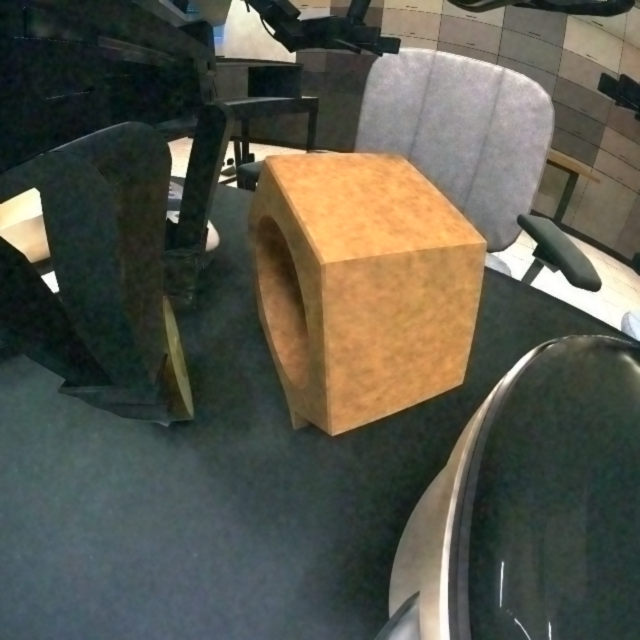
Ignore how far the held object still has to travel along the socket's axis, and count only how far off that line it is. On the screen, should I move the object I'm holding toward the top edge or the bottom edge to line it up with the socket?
top
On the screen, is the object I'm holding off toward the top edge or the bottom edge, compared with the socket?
bottom
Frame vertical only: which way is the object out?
Toward the bottom
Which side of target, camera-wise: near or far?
Far.
